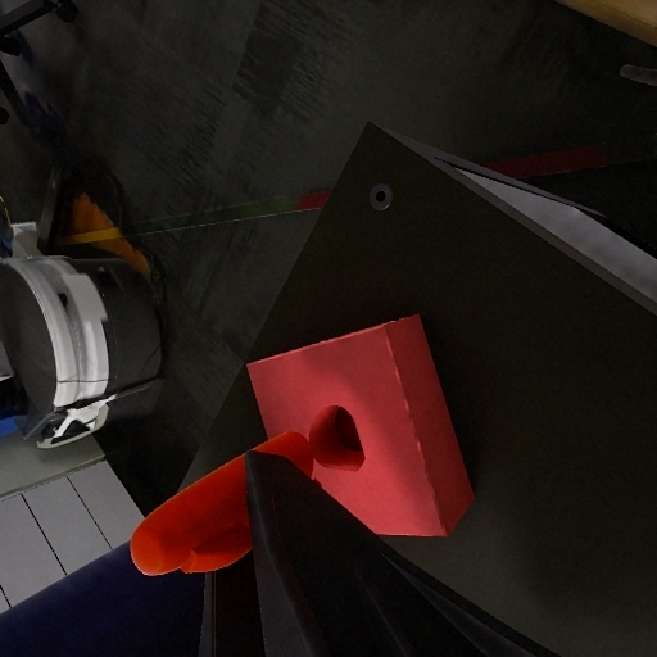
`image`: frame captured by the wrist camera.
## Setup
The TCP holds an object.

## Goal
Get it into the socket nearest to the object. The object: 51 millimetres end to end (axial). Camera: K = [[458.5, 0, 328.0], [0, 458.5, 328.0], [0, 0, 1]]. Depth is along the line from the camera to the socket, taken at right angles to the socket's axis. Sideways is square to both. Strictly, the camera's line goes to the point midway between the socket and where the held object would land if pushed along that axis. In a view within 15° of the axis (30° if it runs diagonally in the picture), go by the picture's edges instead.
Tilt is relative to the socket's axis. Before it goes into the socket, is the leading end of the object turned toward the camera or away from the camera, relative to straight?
away

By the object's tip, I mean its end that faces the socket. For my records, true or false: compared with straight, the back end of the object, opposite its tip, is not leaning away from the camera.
True

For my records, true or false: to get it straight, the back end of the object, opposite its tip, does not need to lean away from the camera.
False
